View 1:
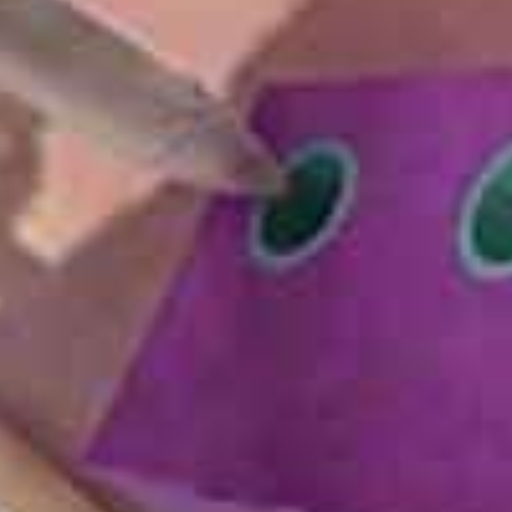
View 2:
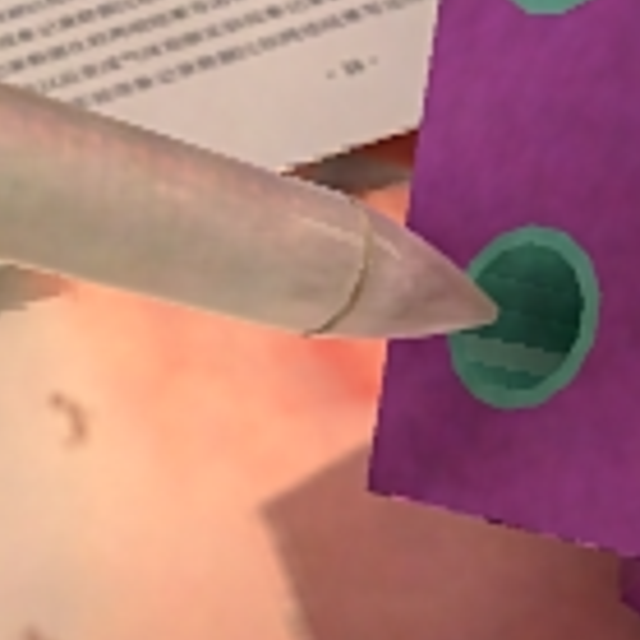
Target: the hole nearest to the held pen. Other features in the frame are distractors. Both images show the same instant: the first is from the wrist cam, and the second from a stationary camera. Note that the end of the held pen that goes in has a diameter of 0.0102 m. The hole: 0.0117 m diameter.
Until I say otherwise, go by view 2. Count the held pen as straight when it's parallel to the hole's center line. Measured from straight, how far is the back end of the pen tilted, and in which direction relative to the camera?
3.6°, toward the camera
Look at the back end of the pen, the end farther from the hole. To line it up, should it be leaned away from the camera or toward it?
Away
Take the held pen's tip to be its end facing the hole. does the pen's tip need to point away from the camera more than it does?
no
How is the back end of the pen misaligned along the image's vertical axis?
Tilted up
